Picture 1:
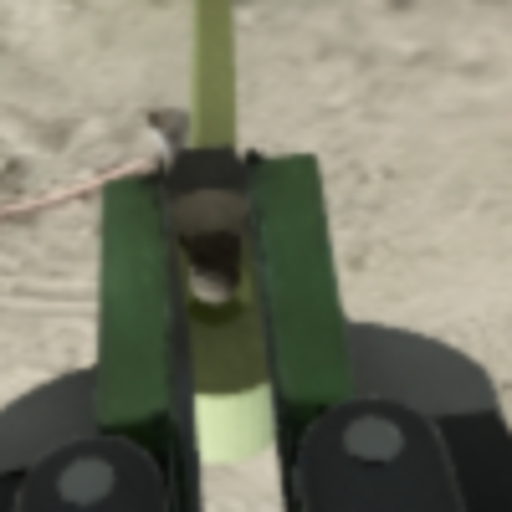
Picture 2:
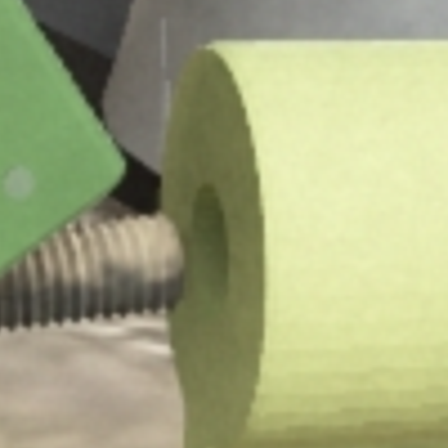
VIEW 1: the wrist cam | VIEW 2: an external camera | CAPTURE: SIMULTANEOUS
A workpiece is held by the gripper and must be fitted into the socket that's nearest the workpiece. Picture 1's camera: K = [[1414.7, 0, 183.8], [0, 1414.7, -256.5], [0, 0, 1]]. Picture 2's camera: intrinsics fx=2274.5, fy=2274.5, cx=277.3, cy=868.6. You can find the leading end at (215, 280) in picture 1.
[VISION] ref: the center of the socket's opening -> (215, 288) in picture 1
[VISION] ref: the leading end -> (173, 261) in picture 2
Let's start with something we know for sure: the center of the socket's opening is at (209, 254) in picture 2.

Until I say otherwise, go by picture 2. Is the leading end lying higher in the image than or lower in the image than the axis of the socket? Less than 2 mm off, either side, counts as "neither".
neither

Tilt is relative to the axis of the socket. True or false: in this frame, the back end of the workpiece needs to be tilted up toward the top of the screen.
True

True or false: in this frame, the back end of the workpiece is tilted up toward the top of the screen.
False

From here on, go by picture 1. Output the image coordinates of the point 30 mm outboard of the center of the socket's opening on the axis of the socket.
(211, 201)

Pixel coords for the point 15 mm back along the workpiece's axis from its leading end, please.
(211, 227)

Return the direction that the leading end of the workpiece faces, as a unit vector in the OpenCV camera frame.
[0.05, 0.67, 0.74]

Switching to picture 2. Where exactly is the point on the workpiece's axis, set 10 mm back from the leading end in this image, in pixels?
(14, 280)

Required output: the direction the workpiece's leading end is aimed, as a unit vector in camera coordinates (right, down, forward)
[0.95, -0.18, 0.24]

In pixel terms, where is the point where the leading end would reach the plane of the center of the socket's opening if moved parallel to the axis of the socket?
(208, 260)

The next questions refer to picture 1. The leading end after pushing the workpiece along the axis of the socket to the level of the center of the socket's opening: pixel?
(215, 285)
